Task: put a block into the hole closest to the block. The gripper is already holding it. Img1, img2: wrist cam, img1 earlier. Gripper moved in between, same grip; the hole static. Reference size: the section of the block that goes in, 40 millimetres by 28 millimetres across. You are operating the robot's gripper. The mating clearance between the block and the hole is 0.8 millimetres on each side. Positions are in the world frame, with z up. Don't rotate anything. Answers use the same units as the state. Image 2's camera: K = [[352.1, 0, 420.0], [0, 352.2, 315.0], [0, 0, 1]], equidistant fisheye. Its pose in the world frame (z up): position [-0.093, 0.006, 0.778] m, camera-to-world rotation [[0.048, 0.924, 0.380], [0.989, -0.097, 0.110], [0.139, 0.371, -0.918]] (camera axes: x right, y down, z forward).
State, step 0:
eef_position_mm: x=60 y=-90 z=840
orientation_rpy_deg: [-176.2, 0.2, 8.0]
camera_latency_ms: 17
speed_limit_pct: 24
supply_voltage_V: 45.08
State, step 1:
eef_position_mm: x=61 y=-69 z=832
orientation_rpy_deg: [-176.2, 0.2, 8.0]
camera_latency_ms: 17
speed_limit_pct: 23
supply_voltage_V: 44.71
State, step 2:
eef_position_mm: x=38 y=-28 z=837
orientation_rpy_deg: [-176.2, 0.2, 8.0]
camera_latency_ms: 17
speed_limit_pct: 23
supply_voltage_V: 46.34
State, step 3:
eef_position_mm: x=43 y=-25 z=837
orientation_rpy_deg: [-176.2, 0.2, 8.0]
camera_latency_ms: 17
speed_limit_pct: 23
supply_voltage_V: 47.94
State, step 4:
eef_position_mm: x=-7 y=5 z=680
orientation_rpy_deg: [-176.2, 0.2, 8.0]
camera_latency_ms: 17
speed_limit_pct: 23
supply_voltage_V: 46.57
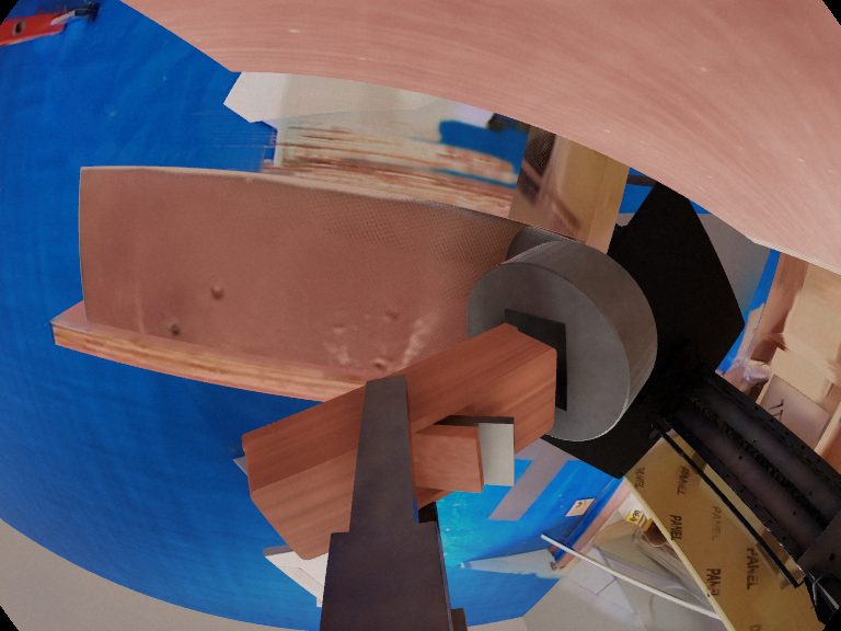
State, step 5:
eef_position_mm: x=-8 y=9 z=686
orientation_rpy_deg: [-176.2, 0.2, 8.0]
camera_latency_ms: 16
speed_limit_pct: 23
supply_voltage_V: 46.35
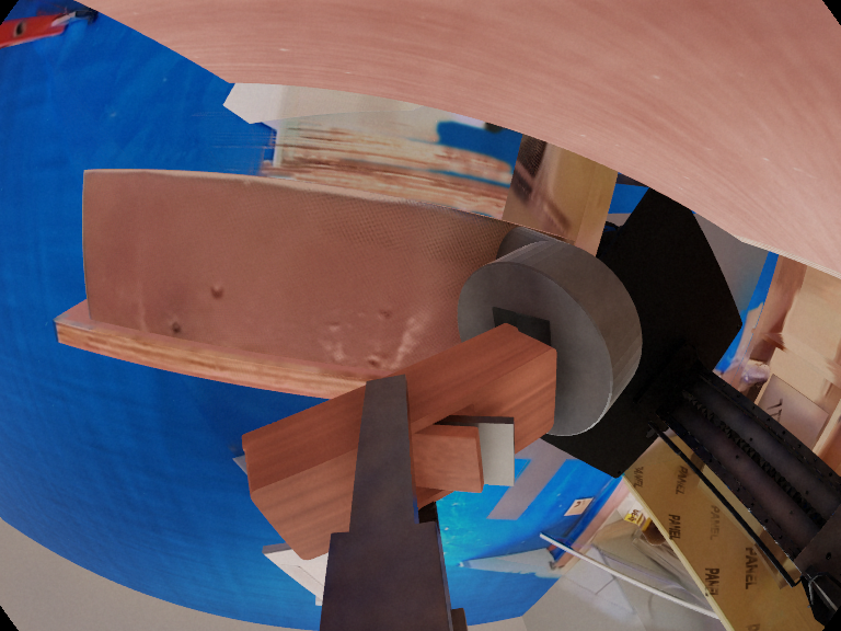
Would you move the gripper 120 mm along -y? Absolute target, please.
x=-8 y=-111 z=686
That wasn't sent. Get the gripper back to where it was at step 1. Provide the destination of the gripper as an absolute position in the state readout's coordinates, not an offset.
x=61 y=-69 z=832
